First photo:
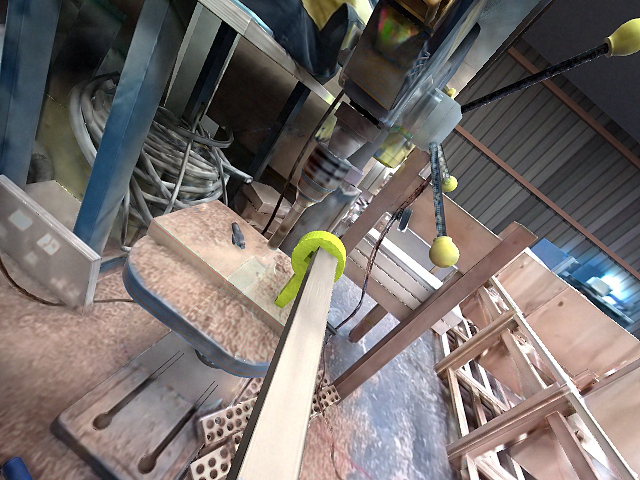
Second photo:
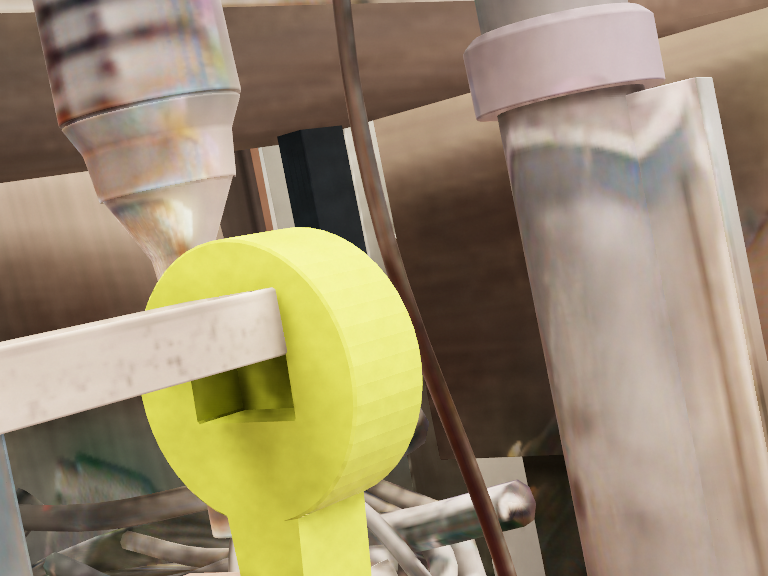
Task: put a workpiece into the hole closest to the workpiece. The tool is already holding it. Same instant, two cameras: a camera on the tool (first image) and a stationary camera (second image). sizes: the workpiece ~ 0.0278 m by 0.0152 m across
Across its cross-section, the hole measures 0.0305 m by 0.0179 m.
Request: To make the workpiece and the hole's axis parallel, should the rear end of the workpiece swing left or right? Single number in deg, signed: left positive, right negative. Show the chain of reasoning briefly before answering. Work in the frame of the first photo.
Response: Leading end at [325, 257]
50 mm back along its center line: [319, 277]
If it were straight, that would be at [318, 277]
The difference has a component of 0.8 px right
At about 0.97 px/mm, that's 0.8 / 0.97 = 0.8 mm
Its rear end leans asin(0.8 / 50) = 1° that way, so its leading end points left
Final answer: 1
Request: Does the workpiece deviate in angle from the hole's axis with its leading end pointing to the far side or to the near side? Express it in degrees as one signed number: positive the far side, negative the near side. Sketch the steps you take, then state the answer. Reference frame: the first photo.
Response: Leading end at [325, 257]
50 mm back along its center line: [319, 277]
If it were straight, that would be at [318, 277]
The difference has a component of 0.3 px to the far side
At about 0.84 px/mm, that's 0.3 / 0.84 = 0.4 mm
Its rear end leans asin(0.4 / 50) = 0° that way
Final answer: 0
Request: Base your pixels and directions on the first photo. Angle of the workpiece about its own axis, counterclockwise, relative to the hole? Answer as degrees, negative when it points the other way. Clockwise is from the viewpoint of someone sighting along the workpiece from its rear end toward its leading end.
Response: 3
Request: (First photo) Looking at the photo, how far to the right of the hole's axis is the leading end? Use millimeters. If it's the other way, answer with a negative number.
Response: 6.5
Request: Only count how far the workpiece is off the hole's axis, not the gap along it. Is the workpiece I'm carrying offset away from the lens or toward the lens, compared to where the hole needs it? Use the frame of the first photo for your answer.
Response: It's offset toward the lens.
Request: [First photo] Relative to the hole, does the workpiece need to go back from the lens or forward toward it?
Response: Back from the lens, 11.5 mm.
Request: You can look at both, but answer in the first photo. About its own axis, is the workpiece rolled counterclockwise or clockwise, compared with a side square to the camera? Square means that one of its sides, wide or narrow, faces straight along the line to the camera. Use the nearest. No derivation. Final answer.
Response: clockwise
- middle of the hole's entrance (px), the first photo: [317, 263]
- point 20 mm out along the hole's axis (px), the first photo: [314, 270]
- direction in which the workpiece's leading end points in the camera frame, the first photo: [0.14, -0.37, 0.92]
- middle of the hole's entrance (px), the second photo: [239, 384]
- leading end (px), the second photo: [235, 327]
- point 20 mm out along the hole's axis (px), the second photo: [178, 401]
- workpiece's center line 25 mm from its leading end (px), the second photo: [158, 346]
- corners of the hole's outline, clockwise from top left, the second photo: [185, 349], [283, 341], [296, 420], [197, 424]
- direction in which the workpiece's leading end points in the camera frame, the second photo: [0.58, -0.14, 0.81]
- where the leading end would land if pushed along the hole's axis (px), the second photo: [236, 327]
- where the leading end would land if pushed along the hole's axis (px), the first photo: [325, 256]
